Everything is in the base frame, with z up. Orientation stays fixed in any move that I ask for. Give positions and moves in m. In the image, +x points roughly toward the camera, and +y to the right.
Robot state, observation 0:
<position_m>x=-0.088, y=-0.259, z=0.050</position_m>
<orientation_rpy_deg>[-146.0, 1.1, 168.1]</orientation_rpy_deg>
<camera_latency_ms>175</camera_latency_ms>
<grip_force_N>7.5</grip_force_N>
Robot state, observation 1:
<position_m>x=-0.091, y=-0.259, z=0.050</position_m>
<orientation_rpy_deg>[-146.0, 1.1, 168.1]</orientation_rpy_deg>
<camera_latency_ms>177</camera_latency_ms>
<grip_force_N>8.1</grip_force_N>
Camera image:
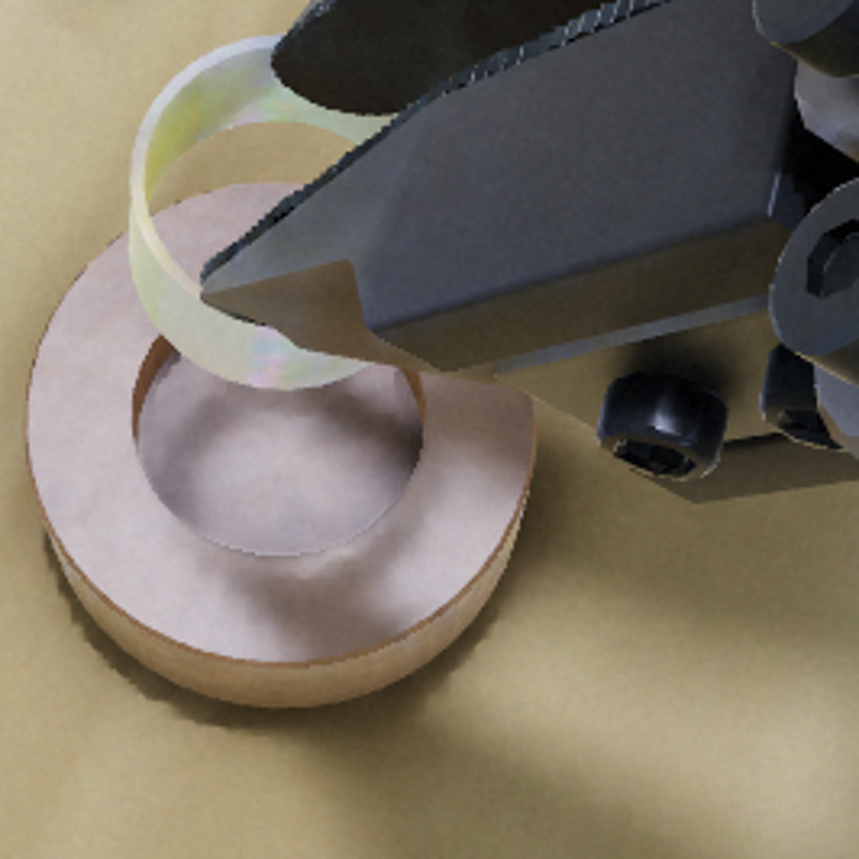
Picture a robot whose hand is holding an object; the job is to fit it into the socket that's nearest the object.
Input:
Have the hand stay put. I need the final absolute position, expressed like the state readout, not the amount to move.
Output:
x=-0.091, y=-0.259, z=0.050
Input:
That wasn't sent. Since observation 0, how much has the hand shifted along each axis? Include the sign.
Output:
x=-0.003, y=0.000, z=0.000
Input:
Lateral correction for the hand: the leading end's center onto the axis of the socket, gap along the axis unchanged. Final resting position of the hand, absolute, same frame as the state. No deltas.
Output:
x=-0.089, y=-0.260, z=0.050
